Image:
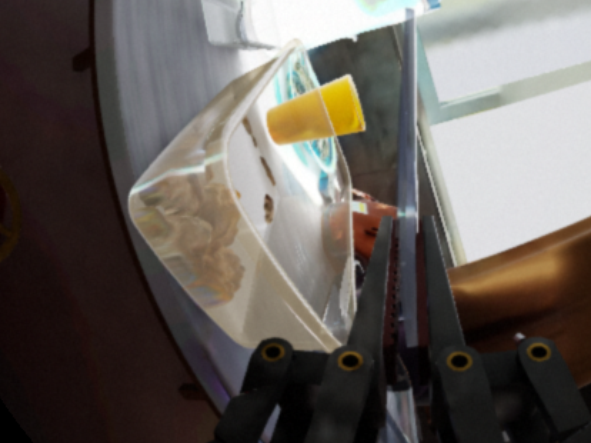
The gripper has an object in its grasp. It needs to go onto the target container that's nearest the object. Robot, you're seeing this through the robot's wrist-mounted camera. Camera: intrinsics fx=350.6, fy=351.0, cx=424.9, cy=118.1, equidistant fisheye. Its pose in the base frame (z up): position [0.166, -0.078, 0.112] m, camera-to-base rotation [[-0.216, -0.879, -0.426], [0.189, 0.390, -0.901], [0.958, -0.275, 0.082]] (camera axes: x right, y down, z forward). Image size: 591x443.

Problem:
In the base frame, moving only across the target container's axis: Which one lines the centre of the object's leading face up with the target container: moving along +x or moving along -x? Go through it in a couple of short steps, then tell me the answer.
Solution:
Move toward the bottom of the picture ≈ -13.2 mm, along [-0.87, 0.50, 0.00]
Move to the far side ≈ -1.4 mm, along [-0.50, -0.87, 0.00]
x: -13.2 × -0.87 + -1.4 × -0.5 = 12.2 mm
So: +x
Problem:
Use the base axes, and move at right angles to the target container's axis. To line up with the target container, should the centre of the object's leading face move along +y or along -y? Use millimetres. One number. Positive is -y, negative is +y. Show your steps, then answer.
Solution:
Move toward the bottom of the picture ≈ -13.2 mm, along [-0.87, 0.50, 0.00]
Move to the far side ≈ -1.4 mm, along [-0.50, -0.87, 0.00]
y: -13.2 × 0.5 + -1.4 × -0.87 = -5.4 mm
So: 5.4
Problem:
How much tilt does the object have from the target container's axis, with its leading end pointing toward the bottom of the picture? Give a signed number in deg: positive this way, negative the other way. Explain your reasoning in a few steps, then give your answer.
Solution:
Leading end at [403, 164]
10 mm back along its center line: [416, 163]
If it were straight, that would be at [415, 160]
The difference has a component of 3.4 px toward the bottom of the picture
At about 1.28 px/mm, that's 3.4 / 1.28 = 2.7 mm
Its back end leans asin(2.7 / 10) = 16° that way, so its leading end points toward the top of the picture
So: -16
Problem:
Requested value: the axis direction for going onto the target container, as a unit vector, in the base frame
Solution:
[0.00, 0.00, -1.00]
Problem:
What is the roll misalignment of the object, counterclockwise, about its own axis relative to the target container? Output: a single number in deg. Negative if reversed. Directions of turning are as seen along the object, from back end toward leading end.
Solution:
14
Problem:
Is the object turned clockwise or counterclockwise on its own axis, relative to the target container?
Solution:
counterclockwise
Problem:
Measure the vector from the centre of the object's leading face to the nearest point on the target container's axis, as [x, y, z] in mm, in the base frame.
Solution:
[12.1, -5.4, 0.0]
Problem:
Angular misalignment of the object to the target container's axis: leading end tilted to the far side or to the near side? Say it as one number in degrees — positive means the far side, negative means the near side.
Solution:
1
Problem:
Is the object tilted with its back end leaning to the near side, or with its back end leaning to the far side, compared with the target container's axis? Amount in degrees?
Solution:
near side, 1°
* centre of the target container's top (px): [316, 171]
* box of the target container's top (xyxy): [202, 32, 362, 377]
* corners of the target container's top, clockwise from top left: [300, 32], [351, 176], [362, 377], [202, 151]
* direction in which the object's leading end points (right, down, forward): [-1.00, 0.01, -0.04]
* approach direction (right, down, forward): [-0.96, 0.28, -0.08]
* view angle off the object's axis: 88°
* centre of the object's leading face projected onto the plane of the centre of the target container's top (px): [321, 187]
